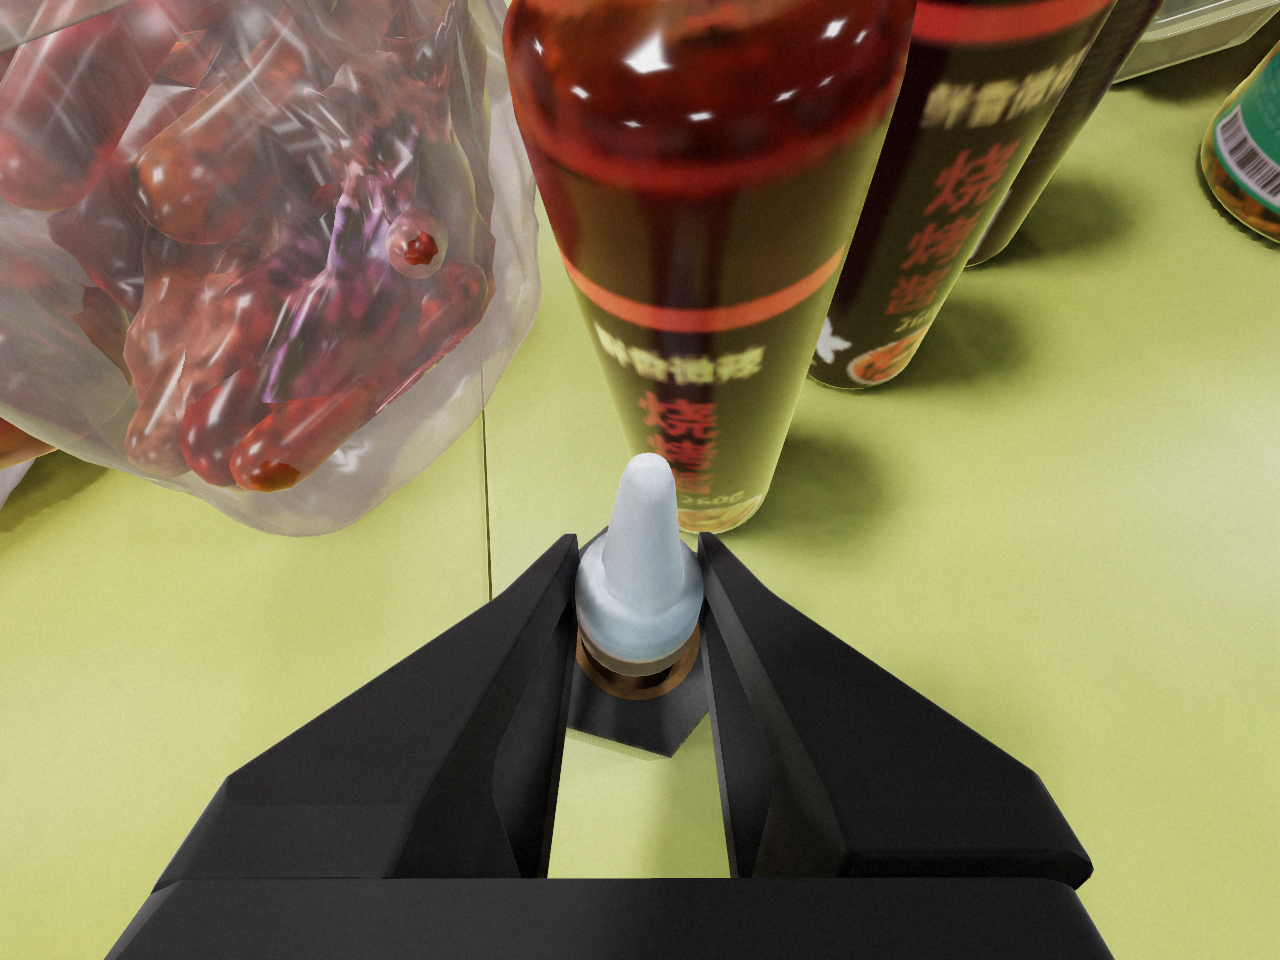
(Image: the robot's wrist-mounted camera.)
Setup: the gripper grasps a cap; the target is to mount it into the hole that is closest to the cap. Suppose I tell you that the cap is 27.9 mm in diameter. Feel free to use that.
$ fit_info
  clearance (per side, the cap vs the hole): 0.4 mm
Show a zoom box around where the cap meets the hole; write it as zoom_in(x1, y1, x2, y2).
zoom_in(530, 350, 890, 710)
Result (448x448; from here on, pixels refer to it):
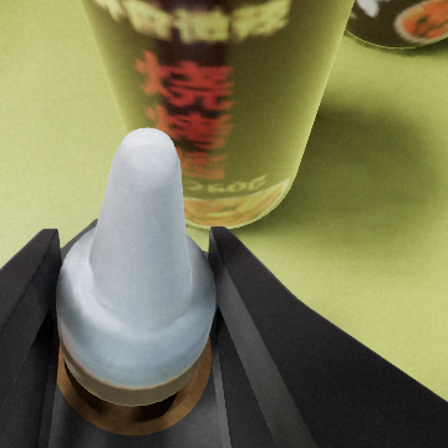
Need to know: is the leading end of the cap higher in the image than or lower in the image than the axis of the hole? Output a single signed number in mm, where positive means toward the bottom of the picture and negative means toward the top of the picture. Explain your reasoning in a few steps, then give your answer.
Leading end at (132, 331), hole at (132, 347)
Gap along the axis ≈ 10.7 mm
Pushed straight in, it lands at (124, 345)
Its miss has a component of 1.7 px toward the top of the picture
Scale that way ≈ 4.92 px/mm
Offset = 1.7 / 4.92 = 0.3 mm
So: -0.3
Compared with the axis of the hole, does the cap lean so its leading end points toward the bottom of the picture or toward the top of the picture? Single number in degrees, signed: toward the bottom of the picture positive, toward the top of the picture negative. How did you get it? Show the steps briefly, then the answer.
Leading end at (132, 331)
50 mm back along its center line: (146, 188)
If it were straight, that would be at (200, 223)
The difference has a component of 33.1 px toward the top of the picture
At about 7.18 px/mm, that's 33.1 / 7.18 = 4.6 mm
Its tail end leans asin(4.6 / 50) = 5° that way, so its leading end points toward the bottom of the picture
So: 5
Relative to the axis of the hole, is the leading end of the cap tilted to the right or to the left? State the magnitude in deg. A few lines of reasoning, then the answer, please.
Leading end at (132, 331)
50 mm back along its center line: (146, 188)
If it were straight, that would be at (200, 223)
The difference has a component of 51.8 px to the left
At about 7.82 px/mm, that's 51.8 / 7.82 = 6.6 mm
Its tail end leans asin(6.6 / 50) = 8° that way, so its leading end points to the right
So: 8° right
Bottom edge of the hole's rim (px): (132, 422)
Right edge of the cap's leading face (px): (205, 331)
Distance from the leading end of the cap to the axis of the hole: 1.8 mm
